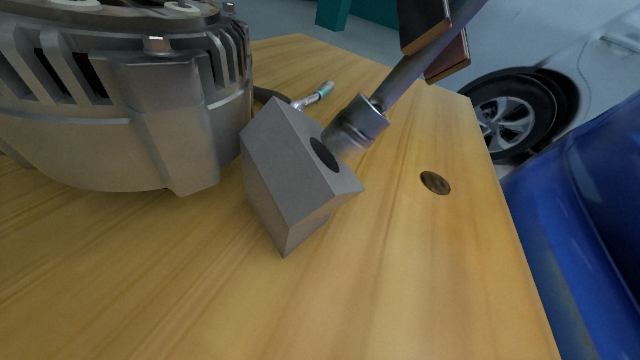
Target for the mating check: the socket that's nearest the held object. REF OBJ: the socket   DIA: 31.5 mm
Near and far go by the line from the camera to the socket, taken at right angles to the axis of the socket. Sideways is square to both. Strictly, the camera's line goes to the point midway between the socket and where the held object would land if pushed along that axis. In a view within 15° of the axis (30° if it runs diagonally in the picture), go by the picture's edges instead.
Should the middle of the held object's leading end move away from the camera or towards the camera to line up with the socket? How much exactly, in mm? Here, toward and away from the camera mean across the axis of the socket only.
Hard to tell from this view: probably between 8.0 mm towards and 3.0 mm away. A closer look or another angle would help.
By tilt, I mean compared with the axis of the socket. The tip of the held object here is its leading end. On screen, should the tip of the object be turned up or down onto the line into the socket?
up
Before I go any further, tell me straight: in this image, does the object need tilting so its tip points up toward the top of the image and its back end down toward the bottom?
Yes
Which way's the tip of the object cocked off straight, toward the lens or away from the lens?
Away
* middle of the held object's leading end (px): x=336, y=148
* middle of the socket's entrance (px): x=325, y=154
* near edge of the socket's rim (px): x=319, y=159
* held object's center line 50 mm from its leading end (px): x=394, y=88
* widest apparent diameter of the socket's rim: 45 px
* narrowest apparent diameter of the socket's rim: 12 px
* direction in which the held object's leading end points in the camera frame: [-0.62, 0.62, 0.48]
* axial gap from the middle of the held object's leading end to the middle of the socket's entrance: 8.9 mm
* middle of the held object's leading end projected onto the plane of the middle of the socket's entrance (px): x=327, y=156
